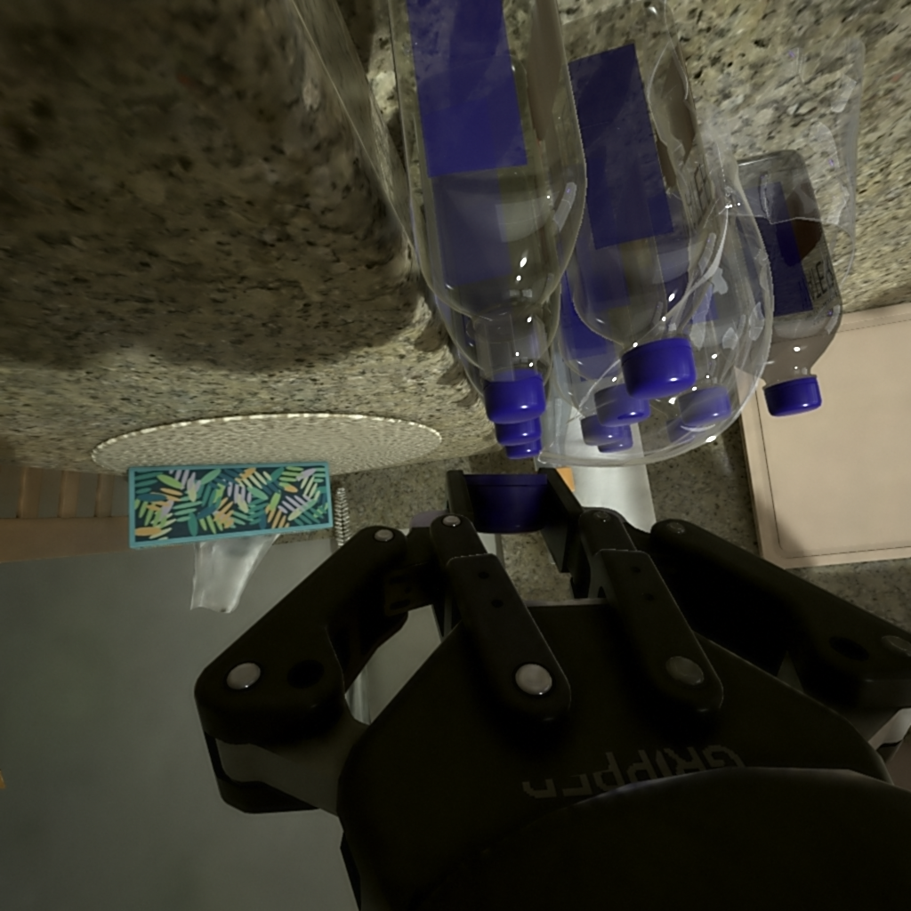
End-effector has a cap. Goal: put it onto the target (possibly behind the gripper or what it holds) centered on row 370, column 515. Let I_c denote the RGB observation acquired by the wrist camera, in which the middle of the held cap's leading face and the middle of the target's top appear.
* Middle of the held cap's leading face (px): (503, 474)
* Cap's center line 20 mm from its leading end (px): (504, 530)
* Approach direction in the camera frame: [-0.12, -0.98, 0.15]
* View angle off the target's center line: 71.7 degrees
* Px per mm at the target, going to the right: 2.8
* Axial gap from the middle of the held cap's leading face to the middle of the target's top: 3.69 cm
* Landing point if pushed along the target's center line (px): (490, 376)

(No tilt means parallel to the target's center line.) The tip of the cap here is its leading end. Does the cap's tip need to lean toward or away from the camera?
It needs to lean away from the camera.

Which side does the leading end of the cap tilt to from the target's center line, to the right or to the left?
Right

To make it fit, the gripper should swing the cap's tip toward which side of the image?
Left
